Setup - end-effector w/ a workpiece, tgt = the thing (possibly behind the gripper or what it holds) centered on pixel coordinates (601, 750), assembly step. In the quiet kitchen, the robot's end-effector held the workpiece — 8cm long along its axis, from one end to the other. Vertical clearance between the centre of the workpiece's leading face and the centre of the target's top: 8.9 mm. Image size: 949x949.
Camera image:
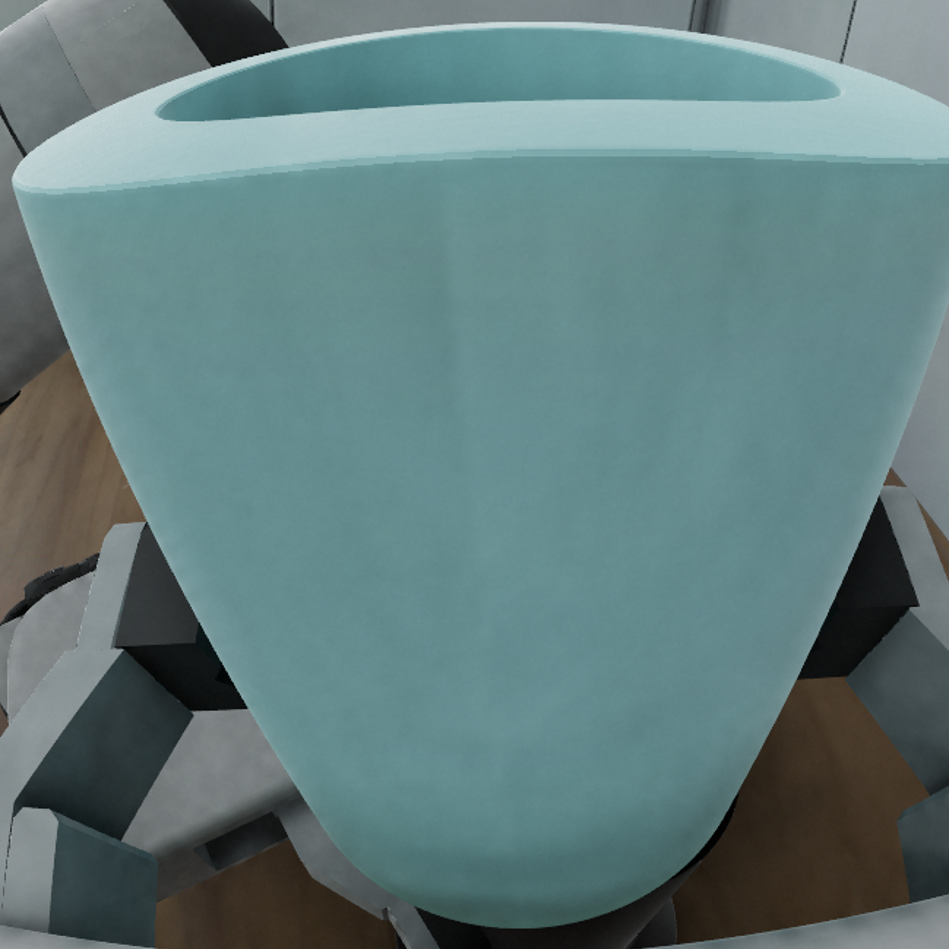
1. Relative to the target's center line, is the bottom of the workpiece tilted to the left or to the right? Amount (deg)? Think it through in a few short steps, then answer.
Bottom at (520, 705)
50 mm back along its center line: (509, 396)
If it were straight, that would be at (564, 398)
The difference has a component of 53.2 px to the left
At about 11.33 px/mm, that's 53.2 / 11.33 = 4.7 mm
Its rear end leans asin(4.7 / 50) = 5° that way, so its bottom points to the right
=> right, 5°

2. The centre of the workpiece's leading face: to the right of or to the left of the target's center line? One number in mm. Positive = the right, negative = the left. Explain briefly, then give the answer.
Bottom at (520, 705), target at (601, 750)
Gap along the axis ≈ 8.9 mm
Pushed straight on, it lands at (515, 736)
Its miss has a component of 86.3 px to the left
Scale that way ≈ 6.7 px/mm
Offset = 86.3 / 6.7 = 12.9 mm
=> -12.9
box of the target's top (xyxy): [452, 633, 741, 892]
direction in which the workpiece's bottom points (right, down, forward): [0.01, 0.65, 0.76]
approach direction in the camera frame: [-0.08, 0.64, 0.76]
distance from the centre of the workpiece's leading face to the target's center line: 12.9 mm
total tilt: 6°
